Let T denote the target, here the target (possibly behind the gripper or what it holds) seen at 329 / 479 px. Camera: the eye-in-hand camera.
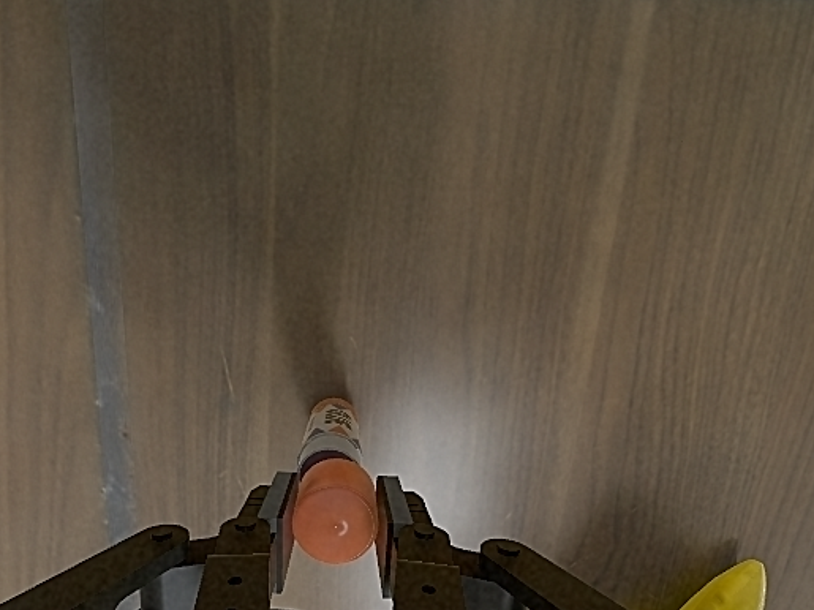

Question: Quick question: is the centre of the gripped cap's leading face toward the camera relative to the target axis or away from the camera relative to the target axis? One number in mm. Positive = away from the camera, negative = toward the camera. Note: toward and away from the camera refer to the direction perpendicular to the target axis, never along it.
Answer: 2.0

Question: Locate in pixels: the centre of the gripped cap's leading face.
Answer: [337, 495]

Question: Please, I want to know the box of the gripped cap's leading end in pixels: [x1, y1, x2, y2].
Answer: [298, 458, 375, 530]

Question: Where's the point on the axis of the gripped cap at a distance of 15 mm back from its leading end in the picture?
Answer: [335, 513]

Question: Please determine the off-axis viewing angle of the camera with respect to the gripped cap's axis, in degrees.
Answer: 22°

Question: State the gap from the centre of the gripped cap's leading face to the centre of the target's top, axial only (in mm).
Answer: 10.2 mm

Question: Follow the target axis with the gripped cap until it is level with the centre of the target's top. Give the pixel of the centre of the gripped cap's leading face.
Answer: [337, 484]

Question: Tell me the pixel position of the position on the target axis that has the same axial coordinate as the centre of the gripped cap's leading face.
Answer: [328, 489]
